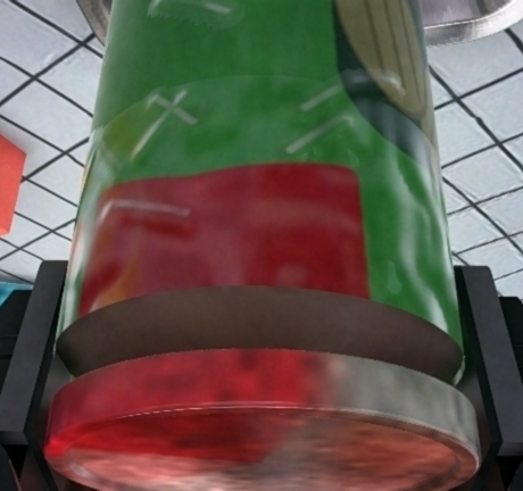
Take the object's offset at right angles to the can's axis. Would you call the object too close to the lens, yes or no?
No
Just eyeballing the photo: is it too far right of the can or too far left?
It's too far right.
